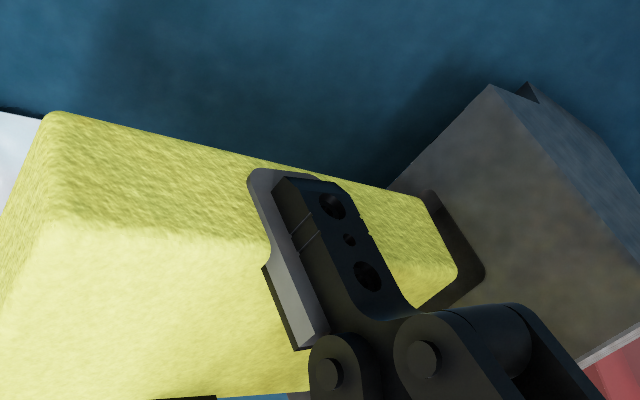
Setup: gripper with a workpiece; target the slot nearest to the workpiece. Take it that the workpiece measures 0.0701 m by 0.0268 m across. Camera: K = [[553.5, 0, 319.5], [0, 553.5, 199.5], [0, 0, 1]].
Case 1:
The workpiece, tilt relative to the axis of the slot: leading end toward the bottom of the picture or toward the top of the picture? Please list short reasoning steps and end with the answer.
Leading end at [362, 301]
50 mm back along its center line: [215, 292]
If it were straight, that would be at [223, 315]
The difference has a component of 23.5 px toward the top of the picture
At about 4.22 px/mm, that's 23.5 / 4.22 = 5.6 mm
Its back end leans asin(5.6 / 50) = 6° that way, so its leading end points toward the bottom of the picture
Answer: Down

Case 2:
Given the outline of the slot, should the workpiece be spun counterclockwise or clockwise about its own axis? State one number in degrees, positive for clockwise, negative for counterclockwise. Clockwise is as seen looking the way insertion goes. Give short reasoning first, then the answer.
Across its leading end, its midline runs from [348, 264] to [378, 340]
Matched to the slot, that would run from [348, 265] to [378, 340]
So it's rolled about 1° clockwise
Answer: -1

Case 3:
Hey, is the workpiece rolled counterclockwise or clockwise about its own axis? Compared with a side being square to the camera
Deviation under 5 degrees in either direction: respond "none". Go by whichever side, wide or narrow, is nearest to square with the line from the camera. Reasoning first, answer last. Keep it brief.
Across its leading end, its midline runs from [348, 264] to [378, 340]
Square to the camera, that would run from [364, 257] to [360, 345]
So it's rolled about 33° counterclockwise
Answer: Counterclockwise

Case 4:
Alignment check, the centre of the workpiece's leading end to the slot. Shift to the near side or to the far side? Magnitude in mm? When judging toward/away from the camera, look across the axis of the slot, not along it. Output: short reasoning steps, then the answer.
Leading end at [362, 301], slot at [373, 301]
Gap along the axis ≈ 3.9 mm
Pushed straight in, it lands at [371, 300]
Its miss has a component of 1.9 px to the far side
Scale that way ≈ 2.5 px/mm
Offset = 1.9 / 2.5 = 0.8 mm
Answer: 0.8 mm to the near side

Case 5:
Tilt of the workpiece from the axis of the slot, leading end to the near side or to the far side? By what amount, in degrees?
4 degrees to the near side

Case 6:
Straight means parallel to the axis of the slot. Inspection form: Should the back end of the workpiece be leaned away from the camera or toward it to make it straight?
The back end should be leaned 4° toward the camera.

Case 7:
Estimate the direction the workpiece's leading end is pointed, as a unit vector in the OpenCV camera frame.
[0.76, 0.16, 0.62]
